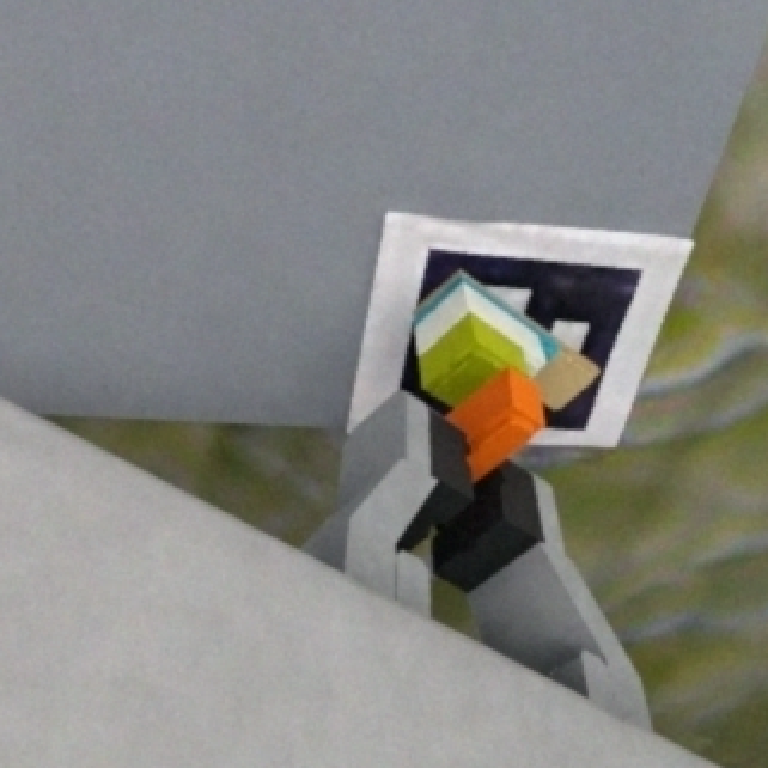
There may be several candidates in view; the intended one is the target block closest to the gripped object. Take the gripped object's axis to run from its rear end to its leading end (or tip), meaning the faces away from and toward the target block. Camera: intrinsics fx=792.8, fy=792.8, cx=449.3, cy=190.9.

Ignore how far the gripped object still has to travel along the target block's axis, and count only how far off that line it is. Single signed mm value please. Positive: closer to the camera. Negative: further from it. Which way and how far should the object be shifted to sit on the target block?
-3
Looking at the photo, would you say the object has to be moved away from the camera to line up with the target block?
Yes
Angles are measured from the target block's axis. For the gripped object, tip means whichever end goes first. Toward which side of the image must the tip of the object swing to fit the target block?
Left
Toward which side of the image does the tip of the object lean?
Right
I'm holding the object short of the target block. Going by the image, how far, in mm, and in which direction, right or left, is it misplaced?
4 mm, left
